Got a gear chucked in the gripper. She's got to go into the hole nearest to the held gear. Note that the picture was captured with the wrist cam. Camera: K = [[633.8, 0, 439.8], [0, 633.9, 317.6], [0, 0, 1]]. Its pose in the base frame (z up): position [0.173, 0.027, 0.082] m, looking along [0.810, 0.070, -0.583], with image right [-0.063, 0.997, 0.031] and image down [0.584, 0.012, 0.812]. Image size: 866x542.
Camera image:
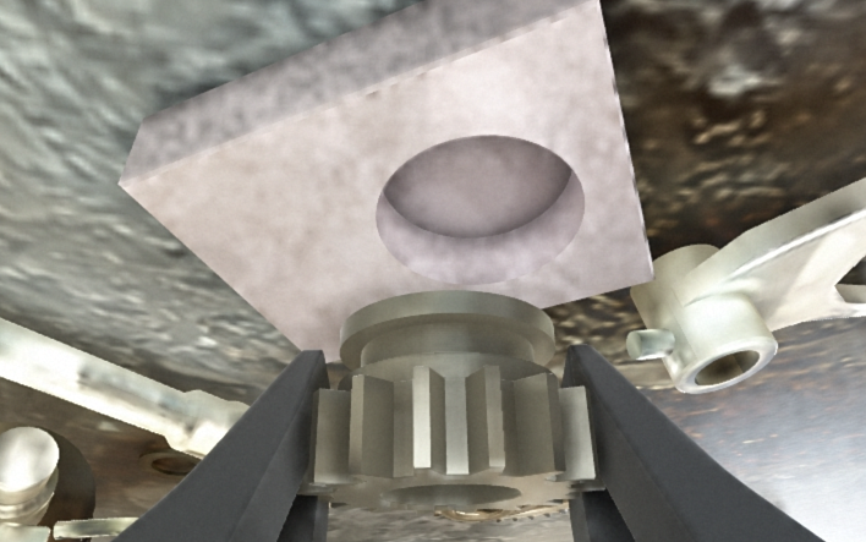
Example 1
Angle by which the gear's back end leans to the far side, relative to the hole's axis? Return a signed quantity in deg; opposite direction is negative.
+12
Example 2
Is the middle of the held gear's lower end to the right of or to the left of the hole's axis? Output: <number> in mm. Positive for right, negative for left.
-5.9
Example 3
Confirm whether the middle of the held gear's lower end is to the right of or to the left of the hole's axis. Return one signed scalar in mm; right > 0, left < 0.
-5.9
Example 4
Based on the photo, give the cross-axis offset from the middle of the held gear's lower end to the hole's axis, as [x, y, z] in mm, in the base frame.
[-7.0, 5.0, 0.0]
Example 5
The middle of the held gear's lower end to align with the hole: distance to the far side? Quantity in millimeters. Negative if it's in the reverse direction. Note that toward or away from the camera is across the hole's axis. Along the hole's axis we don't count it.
-6.3
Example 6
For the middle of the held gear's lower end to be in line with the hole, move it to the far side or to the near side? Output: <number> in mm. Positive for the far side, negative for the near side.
-6.3
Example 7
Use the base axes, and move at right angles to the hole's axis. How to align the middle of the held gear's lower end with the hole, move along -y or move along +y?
+y
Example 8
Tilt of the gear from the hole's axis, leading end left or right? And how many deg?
Right, 1°
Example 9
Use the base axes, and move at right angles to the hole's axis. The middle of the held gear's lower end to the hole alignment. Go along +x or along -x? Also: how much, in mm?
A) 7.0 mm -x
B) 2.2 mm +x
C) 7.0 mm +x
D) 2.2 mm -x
A
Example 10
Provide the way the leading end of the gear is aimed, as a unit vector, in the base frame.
[-0.21, 0.00, -0.98]
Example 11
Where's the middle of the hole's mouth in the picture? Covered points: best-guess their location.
x=479, y=219
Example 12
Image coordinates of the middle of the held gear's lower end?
x=446, y=336
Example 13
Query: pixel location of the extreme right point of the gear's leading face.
x=553, y=332
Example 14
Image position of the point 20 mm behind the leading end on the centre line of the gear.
x=450, y=480
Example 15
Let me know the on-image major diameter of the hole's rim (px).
210 px
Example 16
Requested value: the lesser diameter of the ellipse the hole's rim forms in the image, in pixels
148 px
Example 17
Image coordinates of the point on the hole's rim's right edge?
x=584, y=212
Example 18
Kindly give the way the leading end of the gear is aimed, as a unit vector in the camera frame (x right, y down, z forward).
[-0.02, -0.91, 0.40]
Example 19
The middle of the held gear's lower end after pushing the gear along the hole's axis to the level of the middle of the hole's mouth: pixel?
x=443, y=250
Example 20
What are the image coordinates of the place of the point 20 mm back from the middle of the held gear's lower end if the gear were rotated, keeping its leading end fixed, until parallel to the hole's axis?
x=452, y=470
